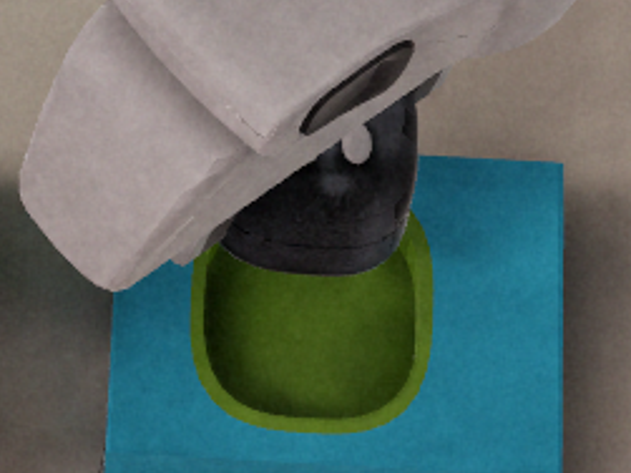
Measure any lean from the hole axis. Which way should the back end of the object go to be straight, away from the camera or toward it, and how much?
Toward the camera, 10 degrees.

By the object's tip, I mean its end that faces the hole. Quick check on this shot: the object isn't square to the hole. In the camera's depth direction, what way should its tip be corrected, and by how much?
Away from the camera, 10°

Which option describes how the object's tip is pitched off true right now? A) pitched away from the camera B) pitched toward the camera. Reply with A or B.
B

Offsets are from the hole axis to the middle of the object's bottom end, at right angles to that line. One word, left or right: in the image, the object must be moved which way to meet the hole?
right

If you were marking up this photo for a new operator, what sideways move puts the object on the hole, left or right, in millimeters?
Right, 6.1 mm

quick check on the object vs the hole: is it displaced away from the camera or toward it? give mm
away from the camera, 20.3 mm

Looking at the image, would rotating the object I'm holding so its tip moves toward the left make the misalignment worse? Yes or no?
Yes
